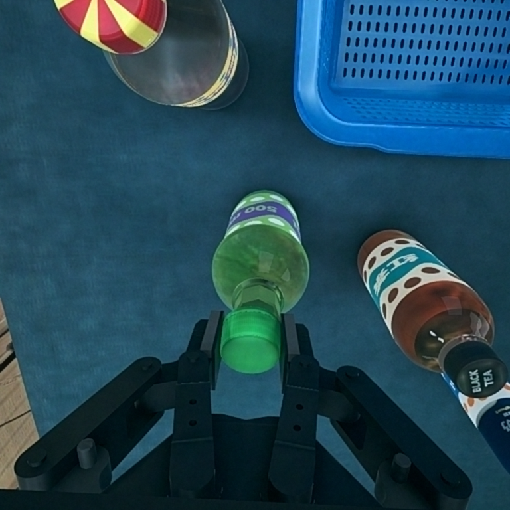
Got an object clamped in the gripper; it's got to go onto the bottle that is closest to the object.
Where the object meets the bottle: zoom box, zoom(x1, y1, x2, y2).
zoom(200, 280, 300, 380)
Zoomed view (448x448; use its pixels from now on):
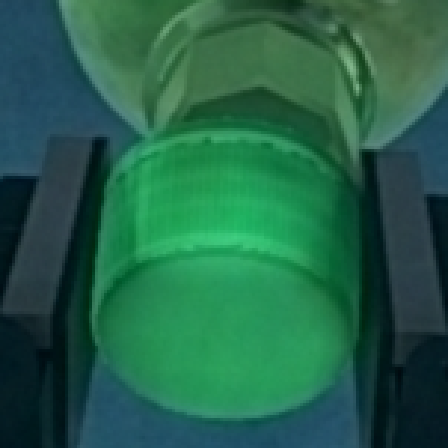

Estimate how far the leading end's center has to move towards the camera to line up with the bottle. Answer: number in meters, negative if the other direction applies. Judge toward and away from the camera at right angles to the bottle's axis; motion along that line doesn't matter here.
0.0037

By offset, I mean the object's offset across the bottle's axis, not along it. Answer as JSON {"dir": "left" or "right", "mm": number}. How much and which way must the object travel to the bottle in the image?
{"dir": "right", "mm": 2.0}

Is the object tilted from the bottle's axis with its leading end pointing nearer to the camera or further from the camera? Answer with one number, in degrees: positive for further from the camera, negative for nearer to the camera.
-14

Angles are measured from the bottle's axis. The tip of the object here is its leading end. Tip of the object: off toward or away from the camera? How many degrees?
Toward, 14°

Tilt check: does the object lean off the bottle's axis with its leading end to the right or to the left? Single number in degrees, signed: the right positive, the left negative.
-1

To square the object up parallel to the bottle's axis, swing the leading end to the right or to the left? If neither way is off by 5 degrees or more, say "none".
none
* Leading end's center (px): (232, 213)
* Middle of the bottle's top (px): (253, 169)
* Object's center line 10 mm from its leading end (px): (227, 279)
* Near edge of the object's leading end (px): (241, 116)
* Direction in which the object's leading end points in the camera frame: [0.04, -0.57, 0.82]
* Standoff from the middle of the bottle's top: 0.0042 m
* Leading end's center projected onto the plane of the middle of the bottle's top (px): (234, 194)
